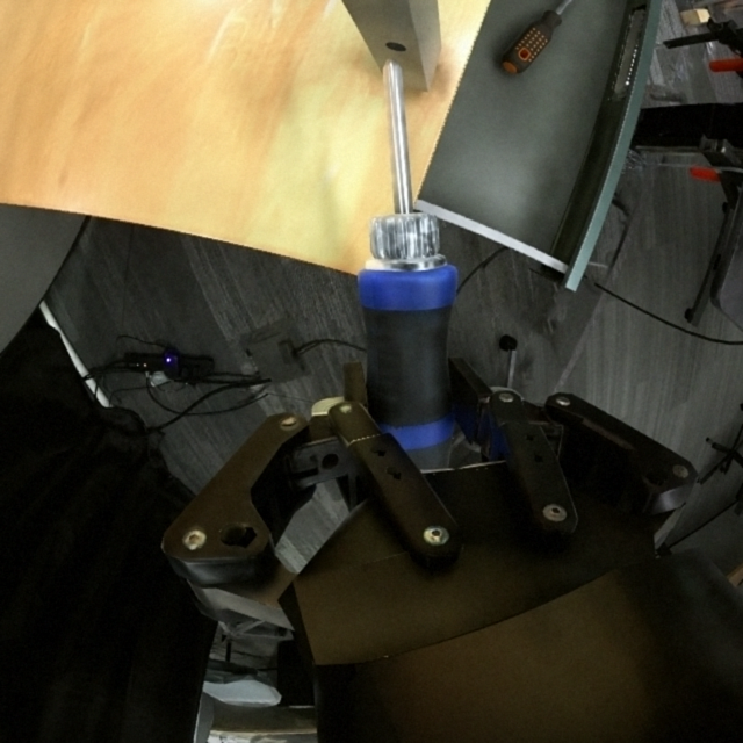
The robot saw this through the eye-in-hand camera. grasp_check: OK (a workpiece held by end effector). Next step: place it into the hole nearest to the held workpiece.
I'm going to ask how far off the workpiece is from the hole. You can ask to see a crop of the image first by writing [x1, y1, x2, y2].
[310, 0, 460, 150]
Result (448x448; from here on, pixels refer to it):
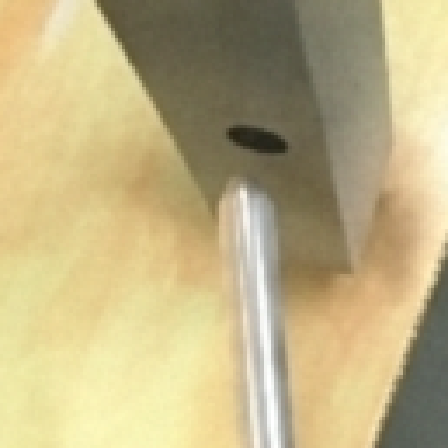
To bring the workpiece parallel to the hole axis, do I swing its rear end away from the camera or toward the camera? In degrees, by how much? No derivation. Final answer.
away, 2°
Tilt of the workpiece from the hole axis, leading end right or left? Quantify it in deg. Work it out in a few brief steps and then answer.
Leading end at (243, 179)
30 mm back along its center line: (261, 412)
If it were straight, that would be at (174, 404)
The difference has a component of 85.5 px right
At about 8.84 px/mm, that's 85.5 / 8.84 = 9.7 mm
Its rear end leans asin(9.7 / 30) = 19° that way, so its leading end points left
Answer: left, 19°
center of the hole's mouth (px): (257, 140)
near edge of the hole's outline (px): (260, 129)
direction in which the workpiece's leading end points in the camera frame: [-0.07, -0.91, -0.42]
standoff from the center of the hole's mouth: 7.0 mm
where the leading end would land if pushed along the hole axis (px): (258, 131)
